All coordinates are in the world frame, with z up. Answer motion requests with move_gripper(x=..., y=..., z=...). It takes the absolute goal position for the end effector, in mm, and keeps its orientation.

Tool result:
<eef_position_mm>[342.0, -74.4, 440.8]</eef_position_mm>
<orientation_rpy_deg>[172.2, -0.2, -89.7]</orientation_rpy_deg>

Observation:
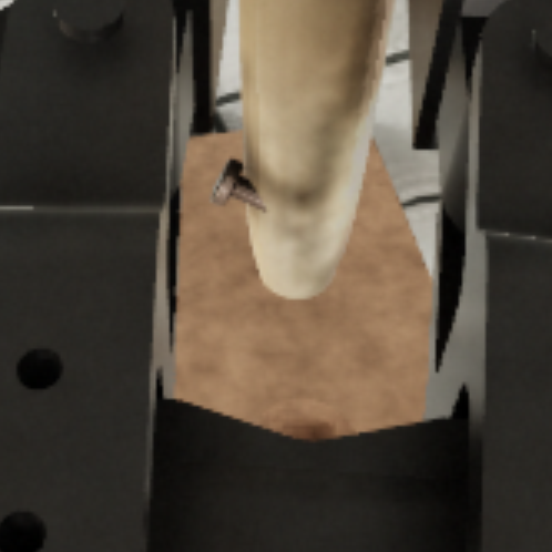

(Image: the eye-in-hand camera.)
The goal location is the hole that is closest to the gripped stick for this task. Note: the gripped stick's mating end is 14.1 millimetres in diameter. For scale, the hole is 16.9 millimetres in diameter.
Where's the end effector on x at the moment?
342.0

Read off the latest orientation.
[172.2, -0.2, -89.7]
